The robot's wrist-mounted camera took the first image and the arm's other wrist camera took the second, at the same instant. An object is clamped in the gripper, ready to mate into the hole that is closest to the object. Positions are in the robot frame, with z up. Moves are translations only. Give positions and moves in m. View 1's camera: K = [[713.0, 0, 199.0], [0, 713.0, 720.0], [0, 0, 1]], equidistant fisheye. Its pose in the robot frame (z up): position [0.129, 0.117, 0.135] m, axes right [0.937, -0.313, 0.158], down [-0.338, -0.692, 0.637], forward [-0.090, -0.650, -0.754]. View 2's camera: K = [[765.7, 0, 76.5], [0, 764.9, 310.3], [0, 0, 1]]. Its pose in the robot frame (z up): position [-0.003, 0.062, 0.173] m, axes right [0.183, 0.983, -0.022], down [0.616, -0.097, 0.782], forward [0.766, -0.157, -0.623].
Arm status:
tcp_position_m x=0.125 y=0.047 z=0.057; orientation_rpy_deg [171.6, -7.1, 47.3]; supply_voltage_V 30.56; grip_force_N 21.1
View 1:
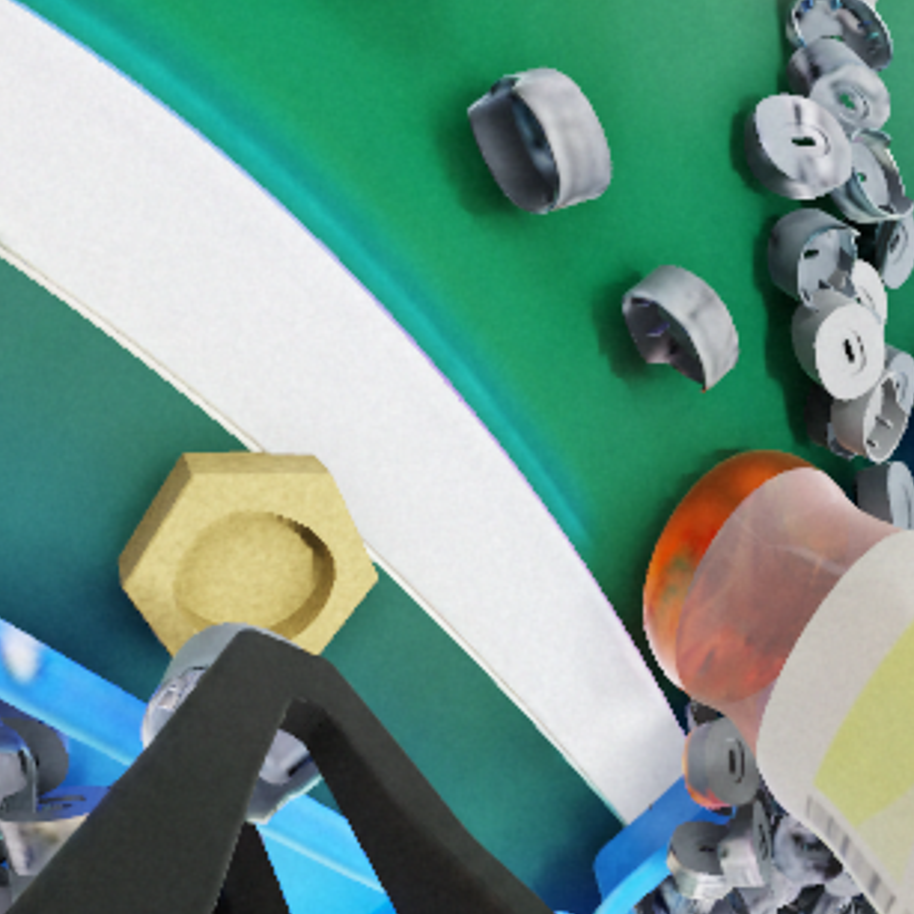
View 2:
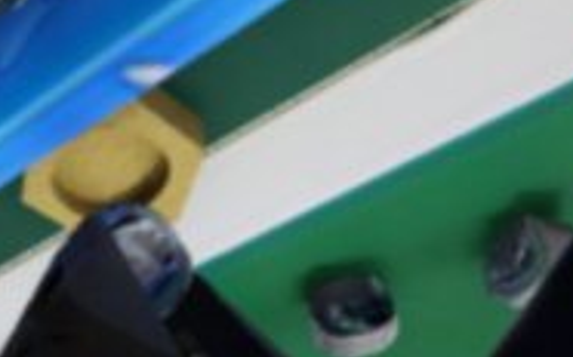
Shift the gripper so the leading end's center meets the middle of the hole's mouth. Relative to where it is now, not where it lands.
x=0.009 y=-0.004 z=-0.038
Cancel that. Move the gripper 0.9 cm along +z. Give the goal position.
x=0.125 y=0.047 z=0.066
